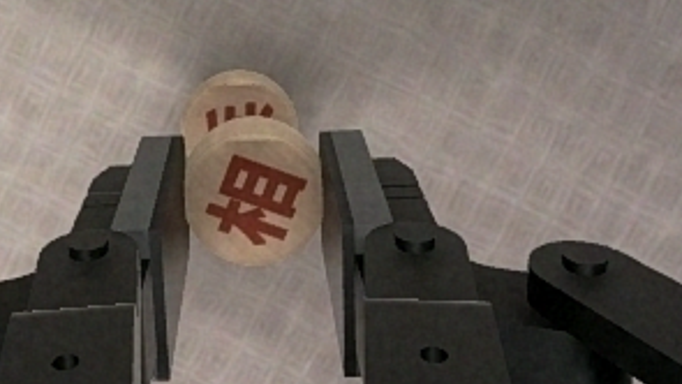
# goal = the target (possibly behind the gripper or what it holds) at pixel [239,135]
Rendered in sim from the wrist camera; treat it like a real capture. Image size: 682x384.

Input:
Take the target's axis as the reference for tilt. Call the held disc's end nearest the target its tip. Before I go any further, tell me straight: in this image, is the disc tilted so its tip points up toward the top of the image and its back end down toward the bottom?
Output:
Yes

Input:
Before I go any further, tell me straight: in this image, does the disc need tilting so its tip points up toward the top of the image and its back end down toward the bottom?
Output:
No

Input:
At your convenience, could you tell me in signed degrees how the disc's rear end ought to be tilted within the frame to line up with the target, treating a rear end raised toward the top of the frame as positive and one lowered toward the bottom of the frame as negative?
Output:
+6°

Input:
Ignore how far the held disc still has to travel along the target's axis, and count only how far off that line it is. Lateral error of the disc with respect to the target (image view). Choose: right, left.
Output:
Right

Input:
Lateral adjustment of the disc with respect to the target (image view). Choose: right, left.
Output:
Left

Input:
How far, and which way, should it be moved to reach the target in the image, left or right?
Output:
2.4 mm left
